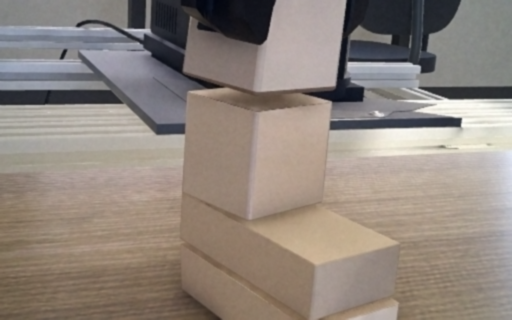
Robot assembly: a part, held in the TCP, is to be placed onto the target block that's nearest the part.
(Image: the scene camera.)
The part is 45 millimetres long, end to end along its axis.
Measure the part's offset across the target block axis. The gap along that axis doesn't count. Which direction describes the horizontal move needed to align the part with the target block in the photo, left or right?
Right
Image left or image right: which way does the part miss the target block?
Image left
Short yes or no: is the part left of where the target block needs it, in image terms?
Yes
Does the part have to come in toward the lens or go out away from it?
out
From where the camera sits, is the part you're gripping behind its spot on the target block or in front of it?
In front
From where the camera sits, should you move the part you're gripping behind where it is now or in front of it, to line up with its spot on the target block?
Behind
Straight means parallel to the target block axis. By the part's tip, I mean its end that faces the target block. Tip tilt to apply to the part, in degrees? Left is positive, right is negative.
-2°
